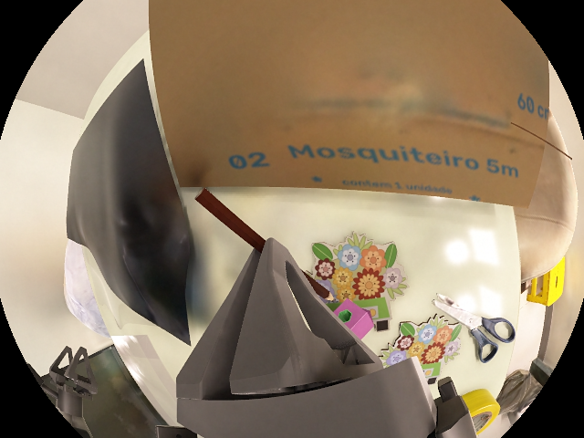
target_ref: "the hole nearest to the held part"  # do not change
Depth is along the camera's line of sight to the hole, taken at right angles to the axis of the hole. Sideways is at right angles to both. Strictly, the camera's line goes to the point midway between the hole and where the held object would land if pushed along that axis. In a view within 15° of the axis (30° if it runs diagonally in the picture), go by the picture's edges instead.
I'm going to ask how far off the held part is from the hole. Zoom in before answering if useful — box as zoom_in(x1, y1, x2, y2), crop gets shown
zoom_in(280, 230, 380, 330)
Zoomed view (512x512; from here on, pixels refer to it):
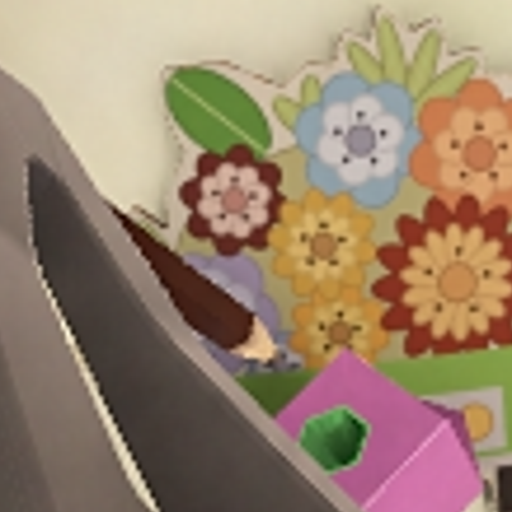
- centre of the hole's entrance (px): (331, 441)
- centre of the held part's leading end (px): (281, 361)
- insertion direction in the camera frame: [0.48, 0.74, 0.47]
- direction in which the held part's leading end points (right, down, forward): [0.60, 0.61, 0.52]
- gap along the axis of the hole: 20.8 mm
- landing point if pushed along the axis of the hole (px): (325, 421)
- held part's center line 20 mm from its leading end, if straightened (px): (230, 291)
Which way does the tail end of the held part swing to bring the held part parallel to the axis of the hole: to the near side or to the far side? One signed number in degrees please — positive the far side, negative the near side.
3
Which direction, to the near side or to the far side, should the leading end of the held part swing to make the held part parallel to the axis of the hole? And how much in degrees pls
3° to the near side
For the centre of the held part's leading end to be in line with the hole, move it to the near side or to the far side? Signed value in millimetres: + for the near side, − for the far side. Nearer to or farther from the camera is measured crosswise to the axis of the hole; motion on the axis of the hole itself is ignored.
3.9
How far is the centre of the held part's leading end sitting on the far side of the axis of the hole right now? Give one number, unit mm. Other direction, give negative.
3.9
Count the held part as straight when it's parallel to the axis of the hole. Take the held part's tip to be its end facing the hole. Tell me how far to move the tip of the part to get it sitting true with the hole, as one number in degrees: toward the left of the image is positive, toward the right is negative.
10°
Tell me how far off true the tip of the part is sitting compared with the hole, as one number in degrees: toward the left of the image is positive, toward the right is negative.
-10°
